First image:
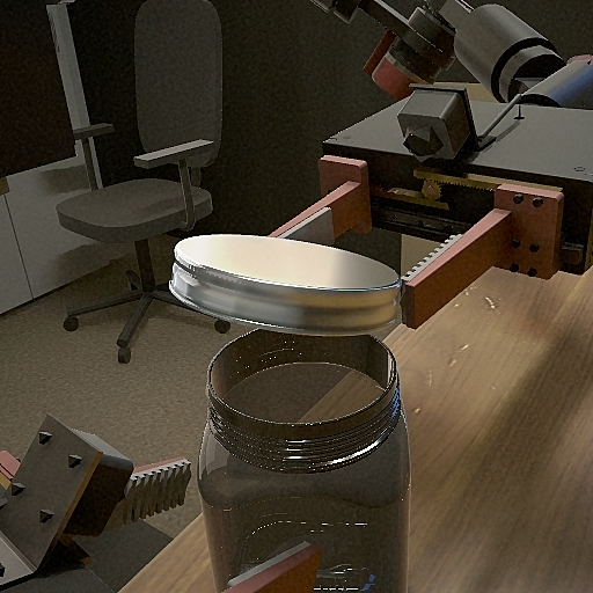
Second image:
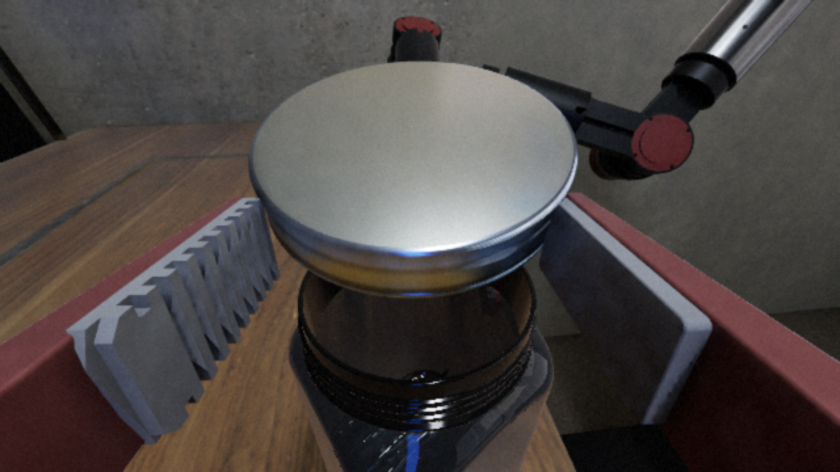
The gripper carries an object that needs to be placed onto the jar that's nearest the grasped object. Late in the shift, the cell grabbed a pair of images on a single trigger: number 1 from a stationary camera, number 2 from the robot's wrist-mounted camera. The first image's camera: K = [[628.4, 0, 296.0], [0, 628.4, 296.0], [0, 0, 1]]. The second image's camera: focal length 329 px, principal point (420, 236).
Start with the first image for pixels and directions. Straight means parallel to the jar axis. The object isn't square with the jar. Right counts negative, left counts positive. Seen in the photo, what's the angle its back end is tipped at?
-12°
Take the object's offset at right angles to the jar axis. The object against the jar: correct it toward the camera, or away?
away
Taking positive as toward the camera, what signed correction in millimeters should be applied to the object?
-5.3 mm
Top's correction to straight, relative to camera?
12° toward the camera.
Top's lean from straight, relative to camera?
12° away from the camera.
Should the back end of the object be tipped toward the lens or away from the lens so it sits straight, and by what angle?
Toward the lens, 12°
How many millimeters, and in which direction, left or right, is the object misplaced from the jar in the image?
5.3 mm, left
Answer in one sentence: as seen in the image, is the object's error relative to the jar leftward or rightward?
Its error is leftward.
